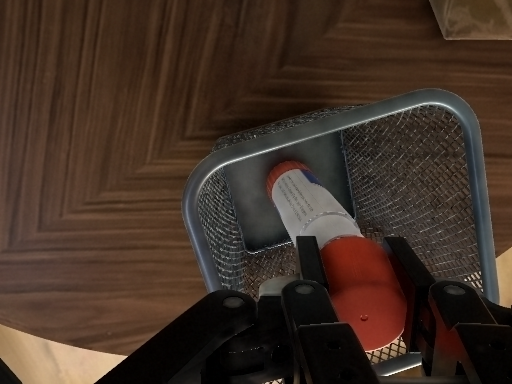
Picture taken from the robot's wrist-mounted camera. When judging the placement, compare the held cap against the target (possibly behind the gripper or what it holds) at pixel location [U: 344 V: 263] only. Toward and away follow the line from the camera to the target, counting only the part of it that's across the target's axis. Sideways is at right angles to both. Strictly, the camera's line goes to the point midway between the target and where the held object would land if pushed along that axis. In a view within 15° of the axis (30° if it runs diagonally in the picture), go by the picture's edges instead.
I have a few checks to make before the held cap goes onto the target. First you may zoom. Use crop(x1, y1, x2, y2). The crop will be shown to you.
crop(300, 200, 460, 360)
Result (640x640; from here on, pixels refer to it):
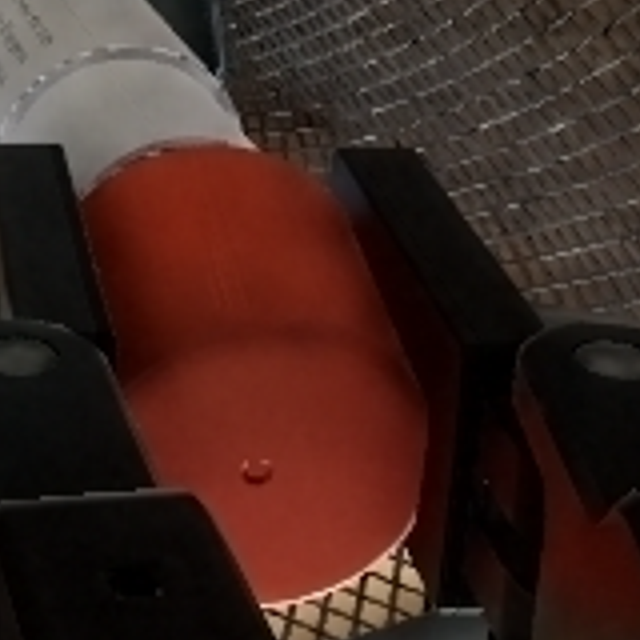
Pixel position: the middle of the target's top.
(178, 255)
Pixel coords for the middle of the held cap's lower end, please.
(202, 280)
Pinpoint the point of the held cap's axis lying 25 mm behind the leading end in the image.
(255, 466)
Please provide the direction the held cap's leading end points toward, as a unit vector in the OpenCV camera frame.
[0.02, -0.39, 0.92]
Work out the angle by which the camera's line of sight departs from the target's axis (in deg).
32°
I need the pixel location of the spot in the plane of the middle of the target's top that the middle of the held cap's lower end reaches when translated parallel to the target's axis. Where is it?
(173, 240)
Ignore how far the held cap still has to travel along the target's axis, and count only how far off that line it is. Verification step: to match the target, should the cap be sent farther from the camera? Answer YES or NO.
YES
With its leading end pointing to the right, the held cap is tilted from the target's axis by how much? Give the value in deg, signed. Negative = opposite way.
11
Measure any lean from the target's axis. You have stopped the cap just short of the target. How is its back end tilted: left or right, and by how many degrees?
Left, 11°
